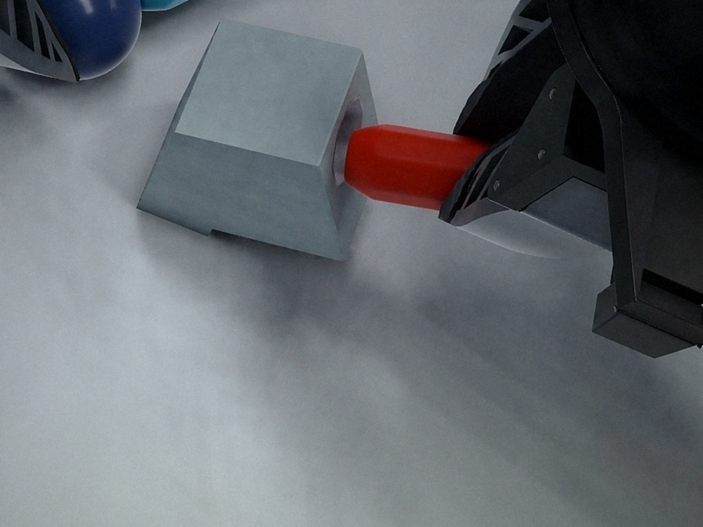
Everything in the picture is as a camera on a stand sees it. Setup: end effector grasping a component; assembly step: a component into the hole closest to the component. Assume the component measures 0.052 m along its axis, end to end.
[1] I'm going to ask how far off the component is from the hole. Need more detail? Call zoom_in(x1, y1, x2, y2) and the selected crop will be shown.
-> zoom_in(270, 50, 470, 250)
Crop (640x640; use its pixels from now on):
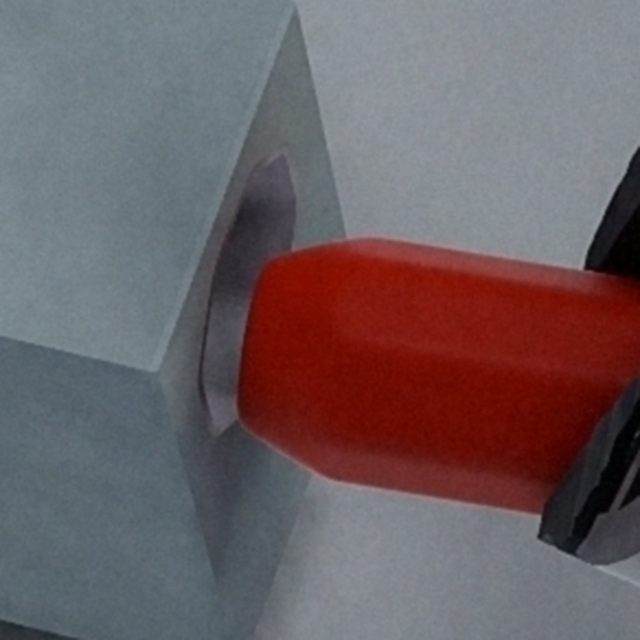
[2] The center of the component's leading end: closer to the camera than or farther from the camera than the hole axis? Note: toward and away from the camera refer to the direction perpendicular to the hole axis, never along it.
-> closer
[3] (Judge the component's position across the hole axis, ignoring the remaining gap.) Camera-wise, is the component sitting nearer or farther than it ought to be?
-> nearer
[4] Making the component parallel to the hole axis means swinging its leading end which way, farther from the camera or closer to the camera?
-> farther
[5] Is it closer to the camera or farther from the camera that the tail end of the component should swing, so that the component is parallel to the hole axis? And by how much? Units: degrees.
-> 7.4° closer
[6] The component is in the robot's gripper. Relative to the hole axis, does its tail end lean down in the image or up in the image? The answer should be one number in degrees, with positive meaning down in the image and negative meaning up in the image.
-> -3.9
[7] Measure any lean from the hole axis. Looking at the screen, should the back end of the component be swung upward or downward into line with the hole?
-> downward
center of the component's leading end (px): (252, 342)
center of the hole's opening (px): (250, 290)
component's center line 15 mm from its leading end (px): (442, 373)
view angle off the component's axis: 82.7°
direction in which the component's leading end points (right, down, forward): [-0.98, -0.17, 0.12]
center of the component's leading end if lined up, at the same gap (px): (271, 294)
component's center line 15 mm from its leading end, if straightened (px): (435, 385)
